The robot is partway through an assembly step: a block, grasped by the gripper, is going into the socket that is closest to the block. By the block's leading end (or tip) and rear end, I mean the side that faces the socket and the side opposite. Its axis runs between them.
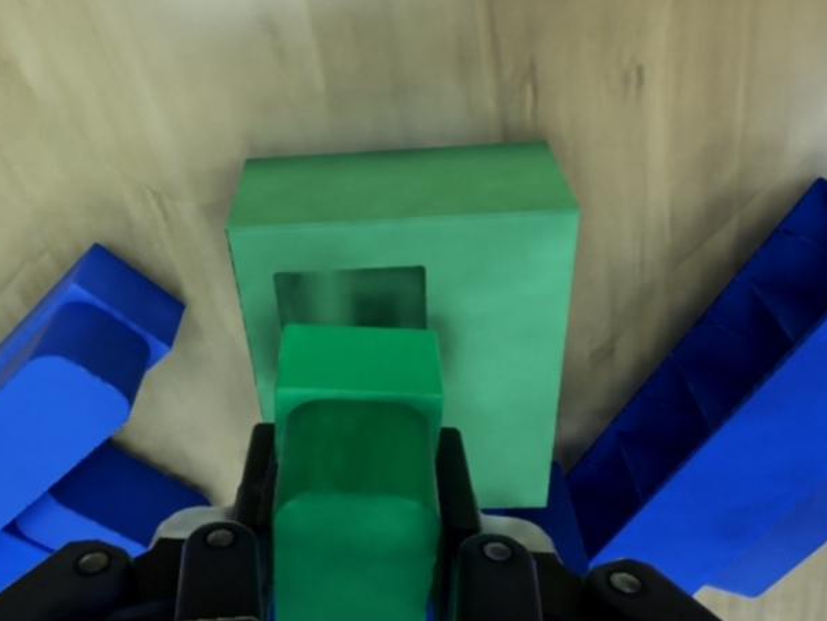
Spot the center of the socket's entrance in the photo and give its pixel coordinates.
(358, 379)

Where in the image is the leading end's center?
(353, 434)

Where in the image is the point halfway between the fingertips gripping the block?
(352, 470)

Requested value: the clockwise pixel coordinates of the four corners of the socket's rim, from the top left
(272, 272), (425, 265), (429, 467), (304, 470)

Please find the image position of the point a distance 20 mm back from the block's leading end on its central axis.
(352, 510)

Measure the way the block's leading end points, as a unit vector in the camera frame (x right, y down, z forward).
[0.03, -0.54, 0.84]

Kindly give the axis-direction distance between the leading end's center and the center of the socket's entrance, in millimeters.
16

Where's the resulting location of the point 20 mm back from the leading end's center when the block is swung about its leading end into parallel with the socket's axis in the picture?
(352, 510)

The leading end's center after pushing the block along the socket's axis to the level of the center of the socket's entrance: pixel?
(354, 384)

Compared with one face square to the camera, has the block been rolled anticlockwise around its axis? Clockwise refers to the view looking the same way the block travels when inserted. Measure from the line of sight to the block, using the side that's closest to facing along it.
no

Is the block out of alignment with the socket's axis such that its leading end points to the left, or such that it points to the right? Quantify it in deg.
0°

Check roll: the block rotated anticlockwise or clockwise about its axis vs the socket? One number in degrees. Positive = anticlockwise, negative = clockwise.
-6
